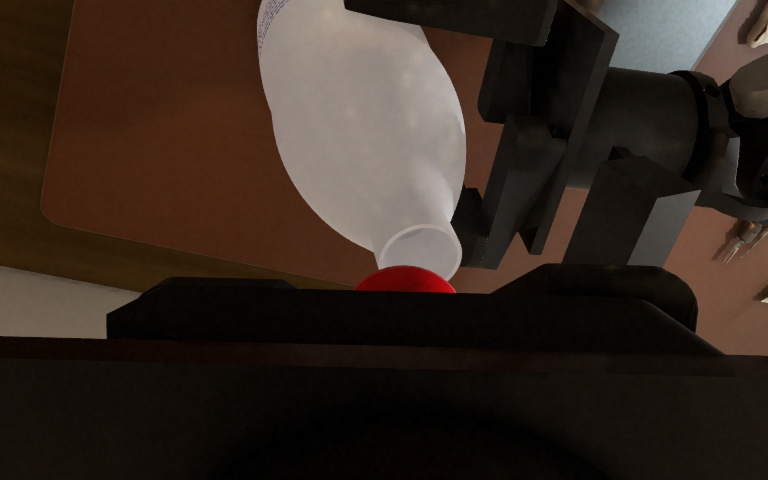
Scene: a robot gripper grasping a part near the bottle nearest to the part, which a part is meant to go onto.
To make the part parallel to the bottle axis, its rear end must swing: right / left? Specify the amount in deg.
8 degrees right

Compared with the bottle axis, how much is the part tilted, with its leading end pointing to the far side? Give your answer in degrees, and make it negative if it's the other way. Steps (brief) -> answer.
Leading end at [403, 318]
10 mm back along its center line: [403, 339]
If it were straight, that would be at [411, 345]
The difference has a component of 7.1 px to the near side
At about 2.87 px/mm, that's 7.1 / 2.87 = 2.5 mm
Its rear end leans asin(2.5 / 10) = 14° that way, so its leading end points to the far side
Answer: 14

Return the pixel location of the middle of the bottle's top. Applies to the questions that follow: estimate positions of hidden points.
[420, 260]

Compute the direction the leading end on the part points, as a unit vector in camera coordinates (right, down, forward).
[0.03, -0.40, 0.92]

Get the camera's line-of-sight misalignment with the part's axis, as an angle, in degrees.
31

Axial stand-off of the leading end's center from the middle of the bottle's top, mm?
21.0 mm

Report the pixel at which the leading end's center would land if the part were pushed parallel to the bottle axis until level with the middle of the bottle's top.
[388, 269]

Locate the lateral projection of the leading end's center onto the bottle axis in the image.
[439, 307]
